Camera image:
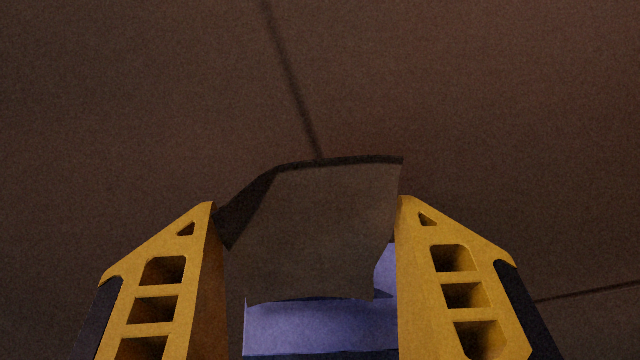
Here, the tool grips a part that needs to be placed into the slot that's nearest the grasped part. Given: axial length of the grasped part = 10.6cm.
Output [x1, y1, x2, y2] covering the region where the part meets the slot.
[170, 80, 450, 360]
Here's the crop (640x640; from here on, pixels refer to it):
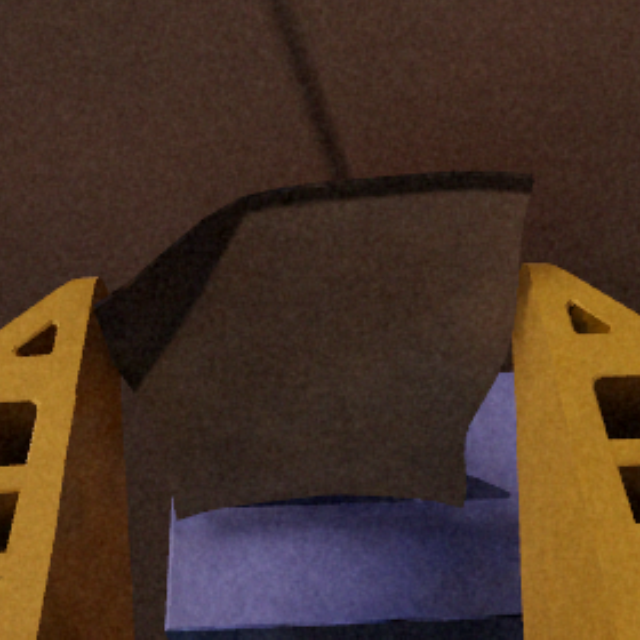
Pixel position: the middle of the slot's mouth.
[370, 487]
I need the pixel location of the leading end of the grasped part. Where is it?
[320, 503]
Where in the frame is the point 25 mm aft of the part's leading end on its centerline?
[321, 455]
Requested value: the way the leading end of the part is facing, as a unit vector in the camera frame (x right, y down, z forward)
[-0.03, 0.57, 0.82]
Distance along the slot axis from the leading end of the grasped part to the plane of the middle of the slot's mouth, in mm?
5 mm
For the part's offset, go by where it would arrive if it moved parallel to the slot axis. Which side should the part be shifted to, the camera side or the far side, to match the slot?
The far side, 7 mm.
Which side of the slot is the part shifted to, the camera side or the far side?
The camera side, 7 mm.
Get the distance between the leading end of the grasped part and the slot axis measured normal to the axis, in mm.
12
